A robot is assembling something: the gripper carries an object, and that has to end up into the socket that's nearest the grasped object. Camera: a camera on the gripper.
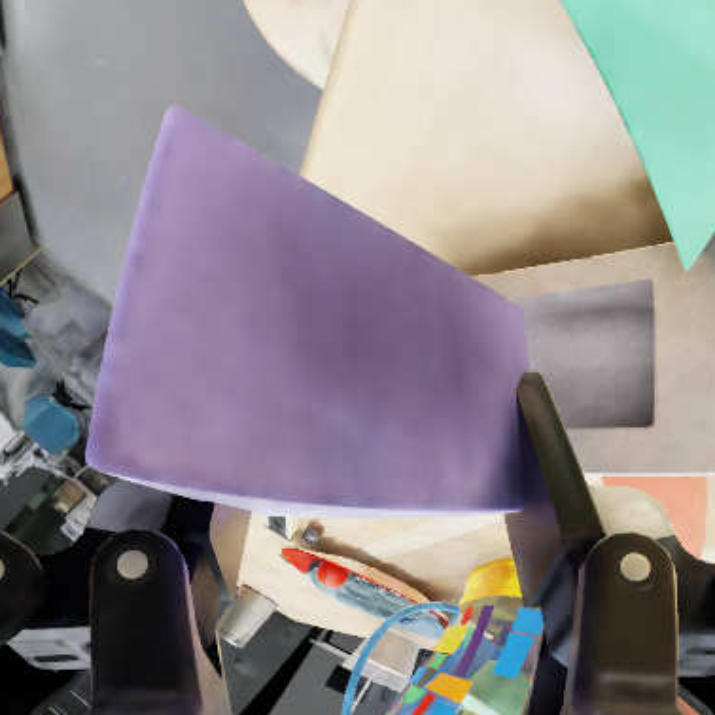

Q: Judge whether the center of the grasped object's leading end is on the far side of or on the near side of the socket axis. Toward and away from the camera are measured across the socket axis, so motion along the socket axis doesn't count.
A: Far side

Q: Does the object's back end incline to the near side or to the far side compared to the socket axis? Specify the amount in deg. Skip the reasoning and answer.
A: 0°

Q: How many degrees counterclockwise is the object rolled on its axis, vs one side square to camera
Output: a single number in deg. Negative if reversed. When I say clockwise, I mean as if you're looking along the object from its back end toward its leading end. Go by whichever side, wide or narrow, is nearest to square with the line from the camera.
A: 15

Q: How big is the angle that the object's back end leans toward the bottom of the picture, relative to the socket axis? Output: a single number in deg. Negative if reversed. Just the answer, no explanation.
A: 0

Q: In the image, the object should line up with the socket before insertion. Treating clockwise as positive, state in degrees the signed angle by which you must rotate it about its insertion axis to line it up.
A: +11°

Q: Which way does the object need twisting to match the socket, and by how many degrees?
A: Clockwise, 11°

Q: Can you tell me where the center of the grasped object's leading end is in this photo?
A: x=378, y=432

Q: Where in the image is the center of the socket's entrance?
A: x=527, y=360

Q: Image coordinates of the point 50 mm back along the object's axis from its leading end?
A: x=170, y=382

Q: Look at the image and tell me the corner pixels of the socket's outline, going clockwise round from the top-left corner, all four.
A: x=431, y=307, x=653, y=277, x=653, y=427, x=416, y=423

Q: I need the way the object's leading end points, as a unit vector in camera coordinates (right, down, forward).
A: [0.71, 0.39, 0.59]

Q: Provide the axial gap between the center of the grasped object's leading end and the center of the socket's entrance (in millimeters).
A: 51.0 mm

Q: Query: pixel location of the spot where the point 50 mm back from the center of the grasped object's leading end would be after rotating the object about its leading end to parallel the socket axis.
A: x=170, y=384

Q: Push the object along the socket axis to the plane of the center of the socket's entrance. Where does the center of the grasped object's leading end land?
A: x=496, y=450
